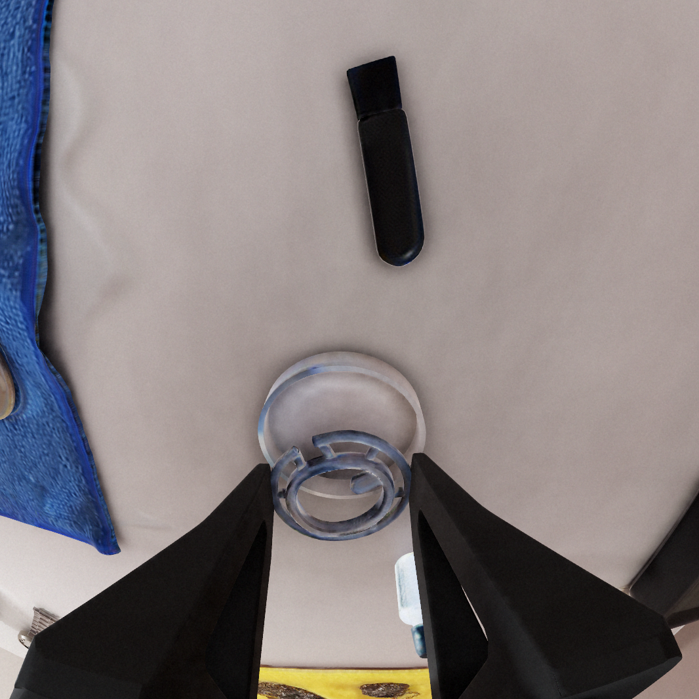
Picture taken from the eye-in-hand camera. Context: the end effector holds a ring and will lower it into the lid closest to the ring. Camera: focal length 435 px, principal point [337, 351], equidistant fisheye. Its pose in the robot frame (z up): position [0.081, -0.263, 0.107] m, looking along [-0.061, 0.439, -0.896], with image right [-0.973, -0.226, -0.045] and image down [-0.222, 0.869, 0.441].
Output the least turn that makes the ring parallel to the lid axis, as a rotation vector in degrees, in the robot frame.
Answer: [-2, 3, 0]
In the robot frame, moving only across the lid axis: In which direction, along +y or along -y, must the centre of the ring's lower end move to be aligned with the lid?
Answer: -y
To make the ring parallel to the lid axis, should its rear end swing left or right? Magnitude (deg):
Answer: left, 3 degrees
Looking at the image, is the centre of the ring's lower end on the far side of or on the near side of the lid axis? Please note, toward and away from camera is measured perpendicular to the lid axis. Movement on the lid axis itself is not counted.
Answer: far side
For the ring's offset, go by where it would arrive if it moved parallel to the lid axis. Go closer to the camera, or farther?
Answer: Closer.
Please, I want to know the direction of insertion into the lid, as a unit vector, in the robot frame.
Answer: [0.00, 0.00, -1.00]
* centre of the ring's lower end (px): [338, 487]
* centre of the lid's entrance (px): [341, 440]
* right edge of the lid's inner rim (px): [420, 443]
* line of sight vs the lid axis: 38 degrees
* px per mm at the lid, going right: 3.6
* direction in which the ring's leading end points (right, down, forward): [-0.01, -0.42, 0.91]
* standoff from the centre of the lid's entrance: 12.3 mm
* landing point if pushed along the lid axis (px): [339, 458]
